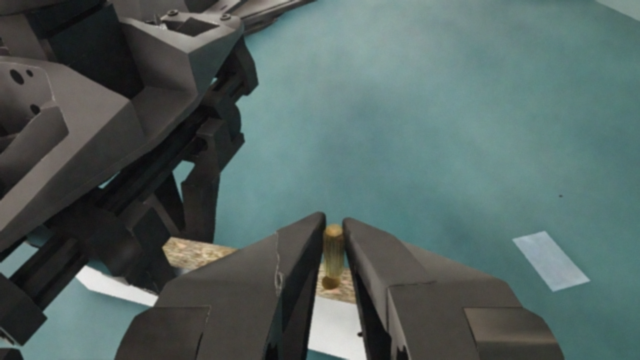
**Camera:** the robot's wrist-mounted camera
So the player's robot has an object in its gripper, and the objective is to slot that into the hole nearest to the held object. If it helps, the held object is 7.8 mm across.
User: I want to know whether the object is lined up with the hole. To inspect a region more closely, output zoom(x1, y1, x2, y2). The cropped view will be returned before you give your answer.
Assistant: zoom(290, 200, 390, 300)
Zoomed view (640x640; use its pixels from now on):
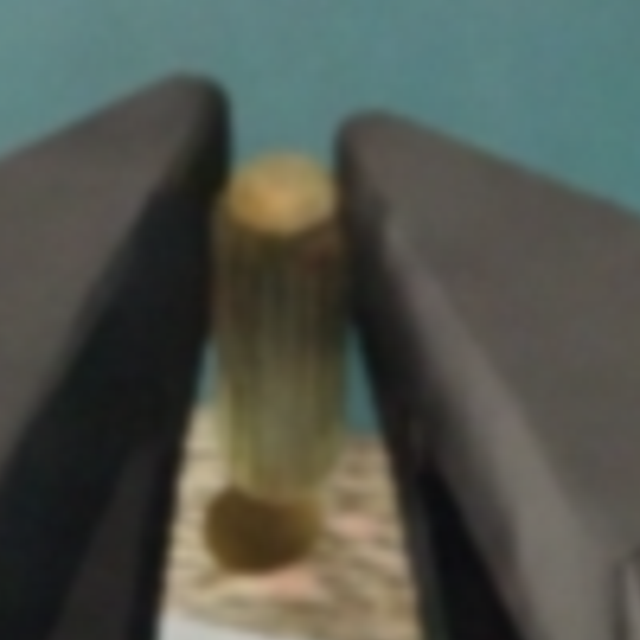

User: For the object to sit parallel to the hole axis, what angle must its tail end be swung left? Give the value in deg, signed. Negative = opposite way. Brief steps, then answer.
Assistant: Leading end at [279, 463]
20 mm back along its center line: [282, 247]
If it were straight, that would be at [190, 250]
The difference has a component of 85.7 px right
At about 17.89 px/mm, that's 85.7 / 17.89 = 4.8 mm
Its tail end leans asin(4.8 / 20) = 14° that way, so its leading end points left
=> 14

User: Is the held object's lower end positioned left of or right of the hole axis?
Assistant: right

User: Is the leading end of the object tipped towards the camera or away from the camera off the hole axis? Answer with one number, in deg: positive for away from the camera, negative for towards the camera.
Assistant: 6

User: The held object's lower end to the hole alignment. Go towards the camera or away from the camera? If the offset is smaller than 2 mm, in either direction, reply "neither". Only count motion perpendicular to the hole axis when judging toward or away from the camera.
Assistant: away

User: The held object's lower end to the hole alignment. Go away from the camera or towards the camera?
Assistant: away
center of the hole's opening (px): [263, 522]
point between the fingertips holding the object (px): [283, 165]
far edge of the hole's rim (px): [243, 475]
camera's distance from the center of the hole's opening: 18.5 cm
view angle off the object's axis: 36°
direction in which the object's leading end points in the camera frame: [0.01, 0.74, 0.67]
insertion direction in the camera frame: [0.27, 0.73, 0.63]
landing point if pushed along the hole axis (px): [311, 538]
